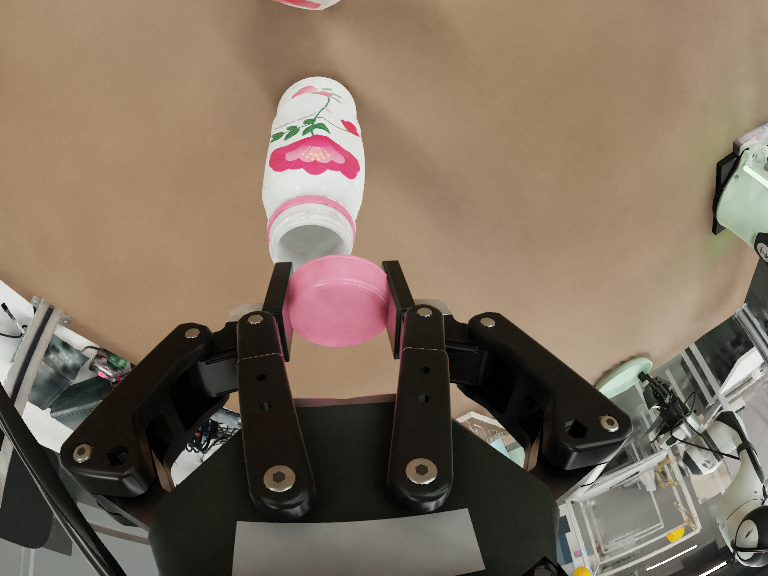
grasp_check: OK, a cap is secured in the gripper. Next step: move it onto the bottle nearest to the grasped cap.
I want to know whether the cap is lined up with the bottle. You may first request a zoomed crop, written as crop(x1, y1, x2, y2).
crop(220, 160, 440, 380)
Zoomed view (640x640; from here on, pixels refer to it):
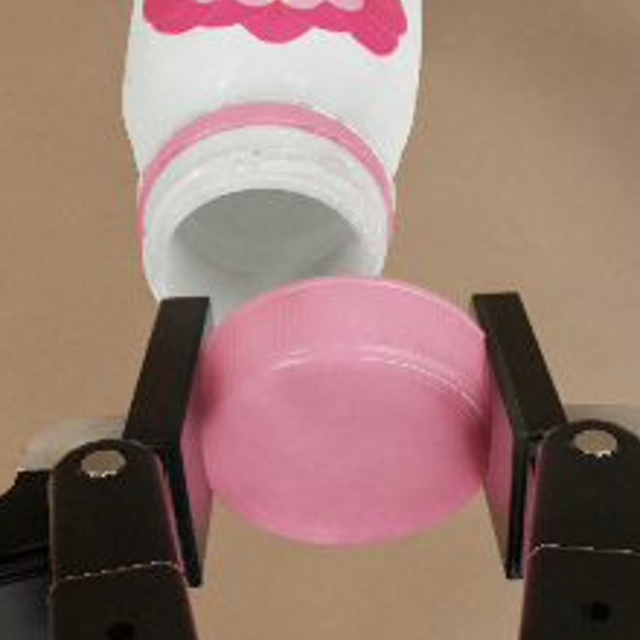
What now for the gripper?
Move the cap 11 mm left. Then guide it straight on.
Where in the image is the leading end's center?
(345,391)
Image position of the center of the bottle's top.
(264,272)
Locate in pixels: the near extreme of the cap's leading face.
(346,273)
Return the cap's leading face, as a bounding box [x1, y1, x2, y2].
[192, 274, 498, 486]
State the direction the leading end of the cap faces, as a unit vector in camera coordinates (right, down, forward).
[-0.12, -0.71, 0.69]
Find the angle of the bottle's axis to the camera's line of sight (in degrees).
40
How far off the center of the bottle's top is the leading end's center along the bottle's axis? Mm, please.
24 mm
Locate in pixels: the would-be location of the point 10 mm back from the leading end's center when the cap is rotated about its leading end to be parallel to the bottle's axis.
(349,448)
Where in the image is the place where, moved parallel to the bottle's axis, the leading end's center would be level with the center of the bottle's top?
(337,274)
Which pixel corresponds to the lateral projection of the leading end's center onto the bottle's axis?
(263,390)
